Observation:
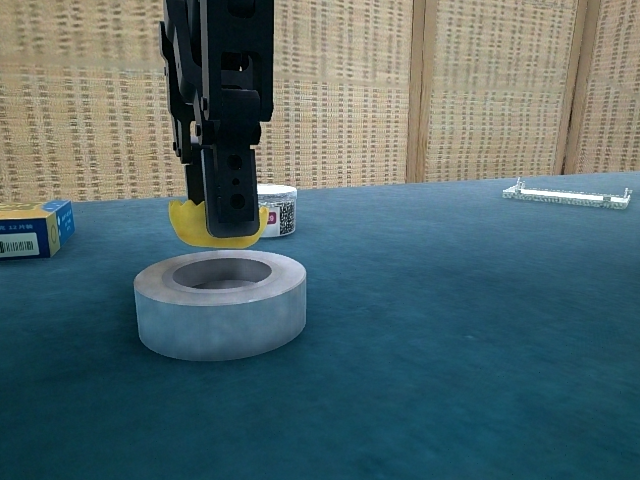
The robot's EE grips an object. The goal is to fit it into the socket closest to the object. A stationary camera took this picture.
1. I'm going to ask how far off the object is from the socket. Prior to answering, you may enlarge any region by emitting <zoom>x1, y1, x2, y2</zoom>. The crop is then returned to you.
<zoom>80, 120, 280, 320</zoom>
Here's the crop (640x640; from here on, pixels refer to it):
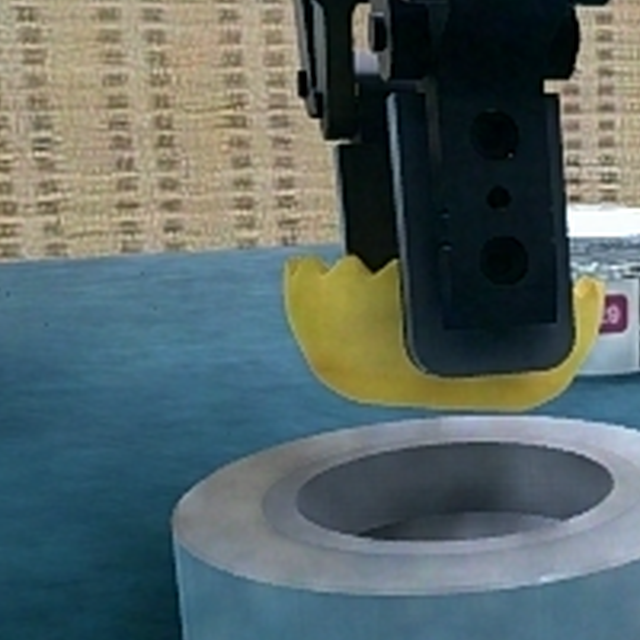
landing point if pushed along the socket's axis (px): (444, 474)

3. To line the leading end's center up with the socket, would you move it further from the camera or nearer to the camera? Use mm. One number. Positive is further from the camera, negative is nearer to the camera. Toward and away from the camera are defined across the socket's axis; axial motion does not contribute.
-6.5

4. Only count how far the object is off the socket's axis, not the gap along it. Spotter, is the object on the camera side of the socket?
No

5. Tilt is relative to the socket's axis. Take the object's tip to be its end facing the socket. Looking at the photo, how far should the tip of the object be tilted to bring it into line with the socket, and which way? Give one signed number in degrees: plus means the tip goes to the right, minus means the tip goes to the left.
6.1°
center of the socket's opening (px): (458, 486)
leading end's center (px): (441, 405)
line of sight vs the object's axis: 88.2°

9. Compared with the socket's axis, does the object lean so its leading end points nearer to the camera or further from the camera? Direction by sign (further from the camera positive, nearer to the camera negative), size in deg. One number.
-13.3

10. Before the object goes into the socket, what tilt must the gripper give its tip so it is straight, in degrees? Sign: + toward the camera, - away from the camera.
-13.3°
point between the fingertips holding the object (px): (450, 337)
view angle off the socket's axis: 71.7°
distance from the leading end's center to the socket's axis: 6.8 mm
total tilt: 14.6°
